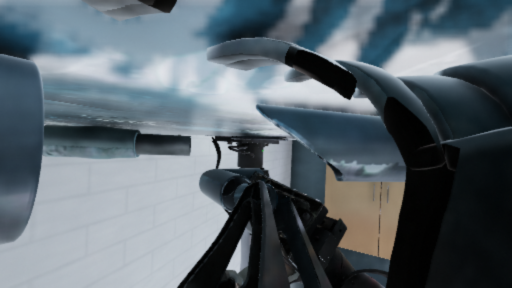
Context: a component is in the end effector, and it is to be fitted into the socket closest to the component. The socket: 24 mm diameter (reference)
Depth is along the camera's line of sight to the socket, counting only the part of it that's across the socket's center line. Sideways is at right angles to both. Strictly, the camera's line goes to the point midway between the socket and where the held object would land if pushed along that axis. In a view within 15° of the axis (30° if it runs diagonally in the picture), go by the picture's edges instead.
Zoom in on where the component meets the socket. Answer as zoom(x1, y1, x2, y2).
zoom(190, 160, 290, 260)
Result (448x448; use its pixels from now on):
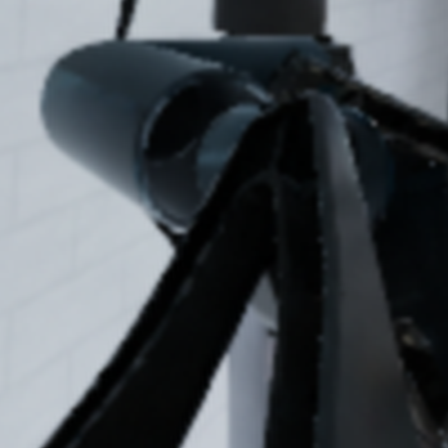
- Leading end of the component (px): (244, 166)
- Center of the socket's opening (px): (213, 151)
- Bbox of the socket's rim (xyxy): [145, 80, 275, 225]
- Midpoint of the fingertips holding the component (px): (356, 152)
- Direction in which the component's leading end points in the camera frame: [-0.62, 0.14, 0.77]
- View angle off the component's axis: 35 degrees
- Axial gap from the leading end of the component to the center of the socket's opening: 8.4 mm
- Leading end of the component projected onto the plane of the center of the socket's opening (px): (221, 155)
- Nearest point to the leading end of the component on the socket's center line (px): (236, 162)
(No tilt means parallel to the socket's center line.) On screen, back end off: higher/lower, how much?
Higher, 11°
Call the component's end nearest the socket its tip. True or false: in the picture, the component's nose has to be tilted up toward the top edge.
True
